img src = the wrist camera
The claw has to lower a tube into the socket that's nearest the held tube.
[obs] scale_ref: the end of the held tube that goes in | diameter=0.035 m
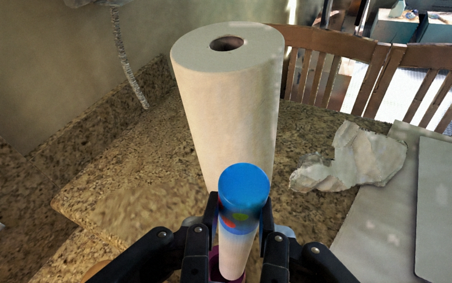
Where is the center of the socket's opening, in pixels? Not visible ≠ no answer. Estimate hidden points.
(221, 268)
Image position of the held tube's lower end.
(231, 266)
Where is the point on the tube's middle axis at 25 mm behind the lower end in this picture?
(232, 261)
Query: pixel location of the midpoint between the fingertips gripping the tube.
(239, 204)
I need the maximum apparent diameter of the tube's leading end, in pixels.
28
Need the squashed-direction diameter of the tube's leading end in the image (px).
25
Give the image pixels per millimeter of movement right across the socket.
0.7
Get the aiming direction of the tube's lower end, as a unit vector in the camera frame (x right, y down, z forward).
[0.00, 0.65, 0.76]
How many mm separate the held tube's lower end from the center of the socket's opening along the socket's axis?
Can't tell exactly at this size: about 0 to 24 mm. A closer look would help.
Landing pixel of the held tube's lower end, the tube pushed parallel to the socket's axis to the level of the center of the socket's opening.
(232, 268)
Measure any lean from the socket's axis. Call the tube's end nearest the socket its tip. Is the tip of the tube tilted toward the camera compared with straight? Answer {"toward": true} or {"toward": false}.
{"toward": false}
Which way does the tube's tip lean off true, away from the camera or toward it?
Away
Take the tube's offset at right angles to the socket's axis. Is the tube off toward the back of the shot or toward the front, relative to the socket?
Toward the front
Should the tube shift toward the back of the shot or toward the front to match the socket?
Toward the back
